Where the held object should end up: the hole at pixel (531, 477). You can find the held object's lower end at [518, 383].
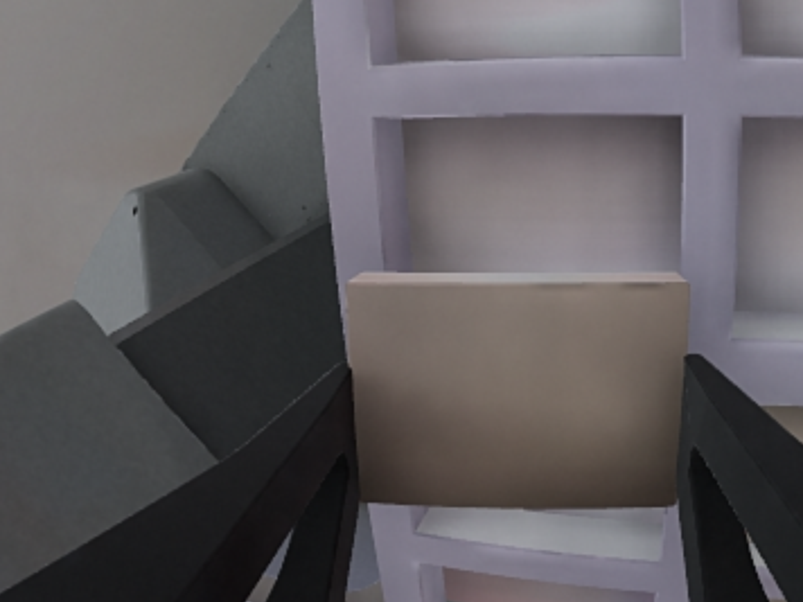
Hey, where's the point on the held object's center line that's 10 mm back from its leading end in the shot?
[516, 402]

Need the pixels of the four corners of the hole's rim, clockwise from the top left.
[395, 379], [675, 401], [660, 563], [414, 532]

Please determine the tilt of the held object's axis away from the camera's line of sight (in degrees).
18°

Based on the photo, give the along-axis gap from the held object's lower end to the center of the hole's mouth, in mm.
18 mm

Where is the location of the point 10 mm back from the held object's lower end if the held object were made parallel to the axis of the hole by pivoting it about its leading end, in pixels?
[503, 412]

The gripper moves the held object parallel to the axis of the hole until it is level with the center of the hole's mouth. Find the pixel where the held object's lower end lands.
[539, 340]

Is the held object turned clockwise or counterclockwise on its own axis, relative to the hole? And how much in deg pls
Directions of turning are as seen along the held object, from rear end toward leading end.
clockwise, 1°

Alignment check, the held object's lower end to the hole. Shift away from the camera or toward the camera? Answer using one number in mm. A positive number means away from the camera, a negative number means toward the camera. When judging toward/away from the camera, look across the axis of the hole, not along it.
31

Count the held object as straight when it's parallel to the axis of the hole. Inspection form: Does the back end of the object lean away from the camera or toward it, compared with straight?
The back end leans 14° toward the camera.

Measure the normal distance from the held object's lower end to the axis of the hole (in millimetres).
32 mm
